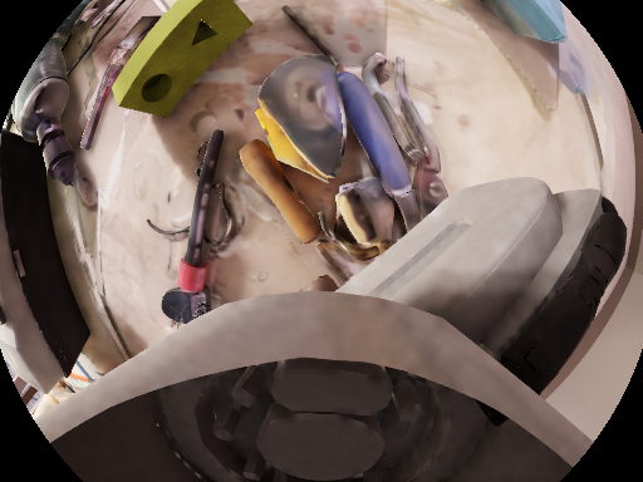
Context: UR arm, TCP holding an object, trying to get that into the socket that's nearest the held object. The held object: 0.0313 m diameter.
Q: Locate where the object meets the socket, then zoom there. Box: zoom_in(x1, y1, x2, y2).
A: zoom_in(80, 40, 420, 380)
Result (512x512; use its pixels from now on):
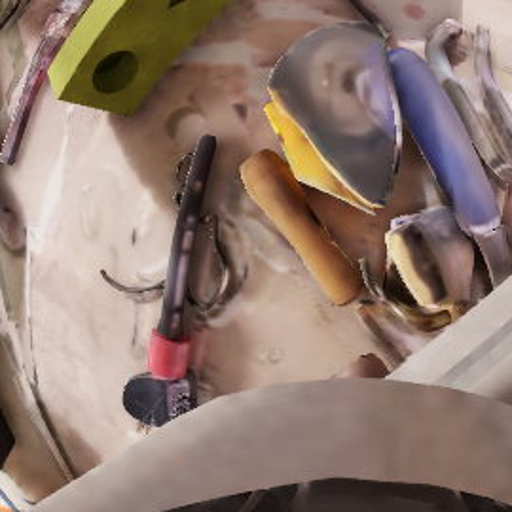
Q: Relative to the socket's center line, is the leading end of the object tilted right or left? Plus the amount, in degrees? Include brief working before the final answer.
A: Leading end at (344, 368)
10 mm back along its center line: (357, 385)
If it were straight, that would be at (358, 385)
The difference has a component of 1.0 px left
At about 2.18 px/mm, that's 1.0 / 2.18 = 0.5 mm
Its rear end leans asin(0.5 / 10) = 3° that way, so its leading end points right
=> right, 3°
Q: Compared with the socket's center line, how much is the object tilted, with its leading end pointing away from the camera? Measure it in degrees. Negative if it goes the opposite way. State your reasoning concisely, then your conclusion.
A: If it were straight, the object would be seen about 98° from end-on
It's seen about 82° from end-on
Its rear end leans 98 - 82 = 16° toward the camera, so its leading end points away from the camera
=> +16
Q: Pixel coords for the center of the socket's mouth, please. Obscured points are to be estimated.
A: (115, 72)
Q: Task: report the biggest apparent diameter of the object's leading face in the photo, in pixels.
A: 58 px
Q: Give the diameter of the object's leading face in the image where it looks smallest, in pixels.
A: 8 px
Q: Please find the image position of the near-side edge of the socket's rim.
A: (105, 56)
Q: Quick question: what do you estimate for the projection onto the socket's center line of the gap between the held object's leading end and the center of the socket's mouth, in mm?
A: 231.4 mm
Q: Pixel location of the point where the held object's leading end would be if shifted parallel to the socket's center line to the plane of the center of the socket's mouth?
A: (124, 66)
